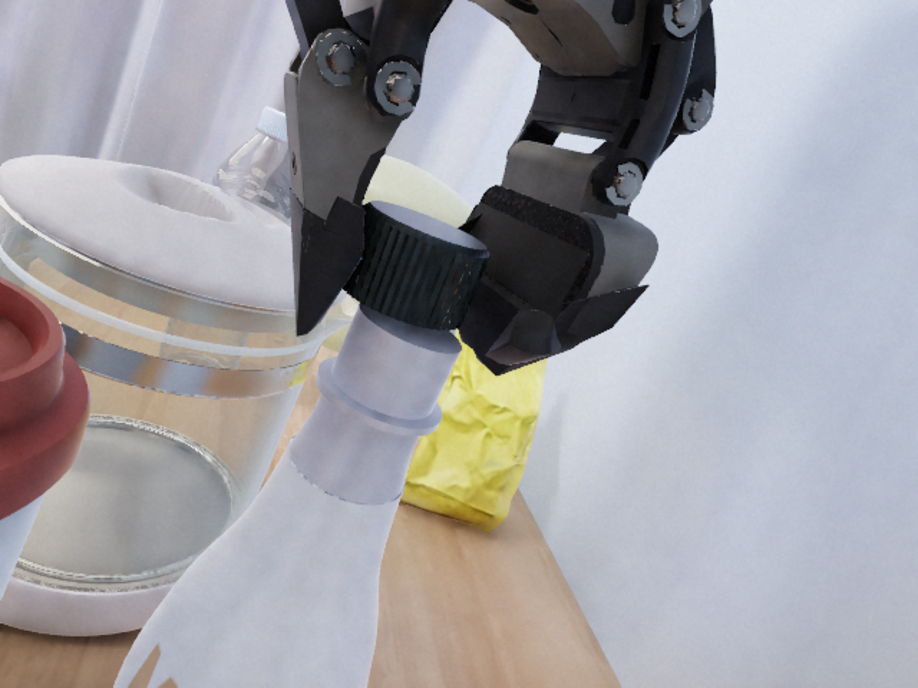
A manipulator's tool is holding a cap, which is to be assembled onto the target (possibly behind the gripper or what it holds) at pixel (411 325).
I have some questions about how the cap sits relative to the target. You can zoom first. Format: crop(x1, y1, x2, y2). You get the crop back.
crop(290, 190, 510, 410)
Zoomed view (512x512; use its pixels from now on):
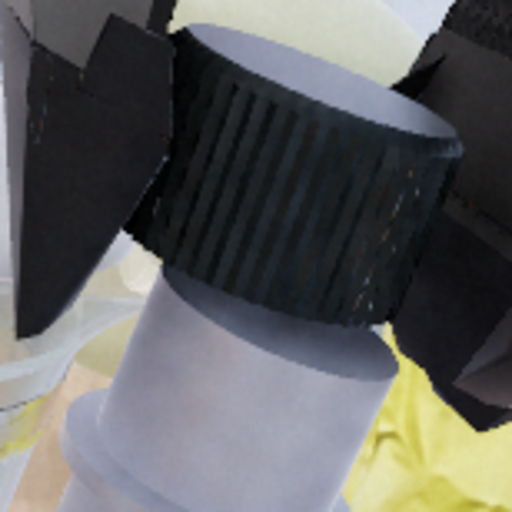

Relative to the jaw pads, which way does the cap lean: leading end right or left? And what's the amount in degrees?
0°

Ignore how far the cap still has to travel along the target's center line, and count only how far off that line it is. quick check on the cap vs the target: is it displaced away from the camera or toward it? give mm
away from the camera, 6 mm

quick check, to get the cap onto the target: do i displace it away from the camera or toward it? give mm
toward the camera, 6 mm

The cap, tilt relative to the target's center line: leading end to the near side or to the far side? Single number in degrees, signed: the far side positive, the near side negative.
1

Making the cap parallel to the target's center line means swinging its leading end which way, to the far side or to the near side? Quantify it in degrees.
1° to the near side

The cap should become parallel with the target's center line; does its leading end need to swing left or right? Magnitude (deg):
3° left

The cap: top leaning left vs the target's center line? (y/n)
Yes
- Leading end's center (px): (257, 257)
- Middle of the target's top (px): (282, 314)
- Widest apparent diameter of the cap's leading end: 306 px
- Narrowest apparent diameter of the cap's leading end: 83 px
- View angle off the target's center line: 74°
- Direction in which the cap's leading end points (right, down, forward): [-0.37, 0.88, 0.30]
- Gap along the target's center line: 3 mm
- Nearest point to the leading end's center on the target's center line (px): (293, 289)
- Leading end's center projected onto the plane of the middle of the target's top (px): (246, 281)
